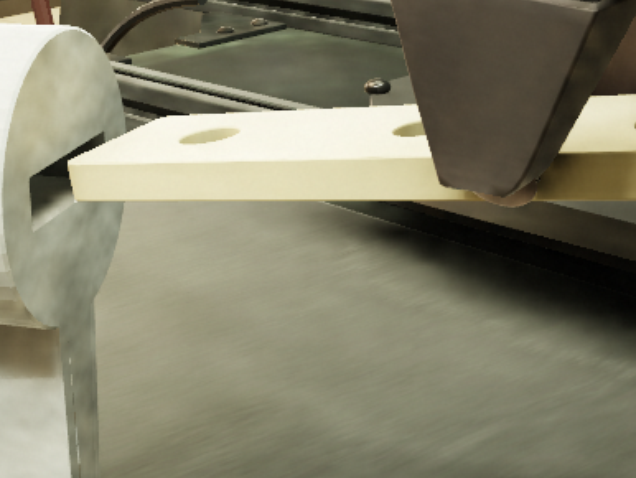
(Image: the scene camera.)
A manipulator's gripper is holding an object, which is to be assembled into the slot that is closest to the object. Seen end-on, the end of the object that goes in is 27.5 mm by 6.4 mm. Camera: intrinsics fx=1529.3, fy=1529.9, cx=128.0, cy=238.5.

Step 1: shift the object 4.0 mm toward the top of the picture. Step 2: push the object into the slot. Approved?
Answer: Not yet. That move goes the wrong way. Swing the object's tail end 3.8° toward the bottom of the picture and 15.4° further from the camera, pivoting on its leading end. Move the object 4.0 mm toward the bottom of the picture. Then push it straight in.
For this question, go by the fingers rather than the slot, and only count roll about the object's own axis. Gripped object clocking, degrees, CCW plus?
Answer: +2.8°
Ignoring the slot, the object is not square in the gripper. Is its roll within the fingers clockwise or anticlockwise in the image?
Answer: Anticlockwise
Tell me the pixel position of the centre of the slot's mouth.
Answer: (70, 179)
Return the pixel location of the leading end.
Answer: (115, 157)
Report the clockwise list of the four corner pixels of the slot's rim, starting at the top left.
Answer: (28, 178), (104, 130), (107, 180), (32, 232)
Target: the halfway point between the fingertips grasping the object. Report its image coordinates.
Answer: (521, 162)
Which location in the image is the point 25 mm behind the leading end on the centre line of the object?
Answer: (242, 154)
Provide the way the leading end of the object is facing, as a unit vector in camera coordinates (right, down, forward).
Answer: [-0.79, -0.01, 0.61]
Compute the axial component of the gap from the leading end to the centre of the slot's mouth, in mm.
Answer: 8.0 mm
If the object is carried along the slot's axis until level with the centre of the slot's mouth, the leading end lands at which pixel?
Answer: (70, 155)
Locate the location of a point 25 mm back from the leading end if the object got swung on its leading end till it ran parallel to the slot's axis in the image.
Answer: (260, 167)
